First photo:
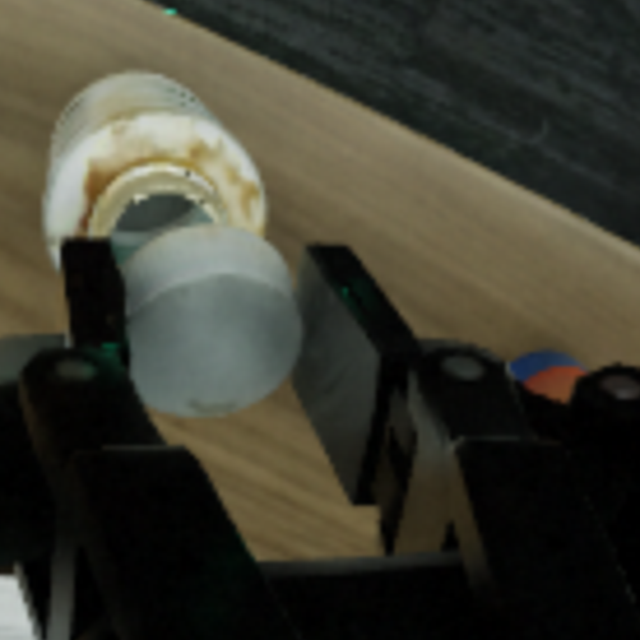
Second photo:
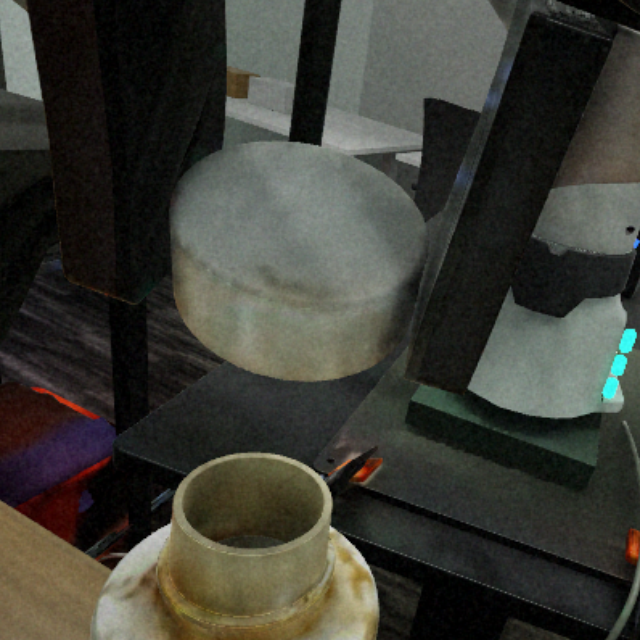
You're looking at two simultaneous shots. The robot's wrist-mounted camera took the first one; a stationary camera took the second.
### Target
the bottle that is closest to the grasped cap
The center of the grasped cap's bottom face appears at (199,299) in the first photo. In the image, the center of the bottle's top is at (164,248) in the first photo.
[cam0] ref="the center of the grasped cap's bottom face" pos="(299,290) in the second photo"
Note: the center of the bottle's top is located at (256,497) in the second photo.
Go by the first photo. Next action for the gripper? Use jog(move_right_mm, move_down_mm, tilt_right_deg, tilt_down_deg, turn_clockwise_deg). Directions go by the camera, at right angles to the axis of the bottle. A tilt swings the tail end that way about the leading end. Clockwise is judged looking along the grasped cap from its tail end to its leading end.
jog(-2.8, 0.6, -4, -22, 0)

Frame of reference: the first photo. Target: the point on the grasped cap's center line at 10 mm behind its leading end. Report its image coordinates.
(210,344)

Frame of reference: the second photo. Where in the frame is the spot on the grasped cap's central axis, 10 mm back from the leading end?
(307,223)

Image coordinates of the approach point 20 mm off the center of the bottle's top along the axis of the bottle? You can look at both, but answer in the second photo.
(266,375)

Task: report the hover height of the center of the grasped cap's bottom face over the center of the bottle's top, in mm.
32 mm

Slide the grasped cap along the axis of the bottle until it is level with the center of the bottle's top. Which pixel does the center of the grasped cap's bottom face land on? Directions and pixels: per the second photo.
(277,498)

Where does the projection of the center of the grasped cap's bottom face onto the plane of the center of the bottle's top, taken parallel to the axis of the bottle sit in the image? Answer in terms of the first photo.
(181,245)
